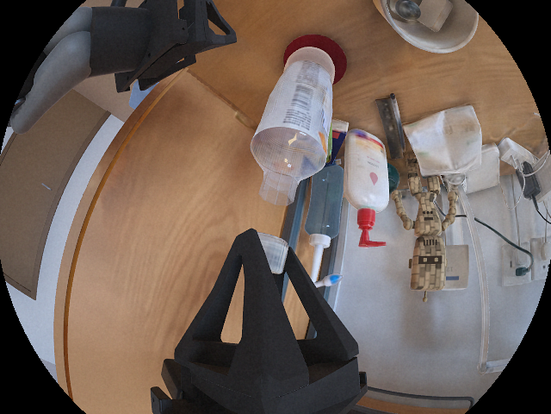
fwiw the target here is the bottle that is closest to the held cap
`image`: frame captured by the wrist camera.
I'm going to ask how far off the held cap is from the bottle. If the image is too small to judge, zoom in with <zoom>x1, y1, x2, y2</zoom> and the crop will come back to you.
<zoom>220, 160, 330, 270</zoom>
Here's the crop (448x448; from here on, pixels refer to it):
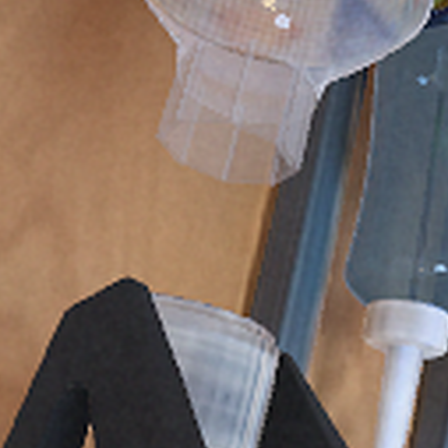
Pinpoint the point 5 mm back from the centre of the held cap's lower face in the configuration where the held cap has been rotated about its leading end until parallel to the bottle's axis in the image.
[177, 350]
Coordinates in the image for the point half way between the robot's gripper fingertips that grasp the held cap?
[183, 330]
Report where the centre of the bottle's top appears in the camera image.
[227, 153]
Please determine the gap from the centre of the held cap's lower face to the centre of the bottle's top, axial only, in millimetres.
28.5 mm
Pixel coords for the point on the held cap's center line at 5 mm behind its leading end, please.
[178, 350]
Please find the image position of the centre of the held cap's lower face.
[186, 319]
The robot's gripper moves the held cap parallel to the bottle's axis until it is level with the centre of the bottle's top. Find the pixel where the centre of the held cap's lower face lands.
[230, 150]
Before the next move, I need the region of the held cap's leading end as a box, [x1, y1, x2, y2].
[98, 287, 275, 345]
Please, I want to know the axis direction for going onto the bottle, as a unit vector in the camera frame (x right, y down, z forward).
[0.23, -0.90, 0.37]
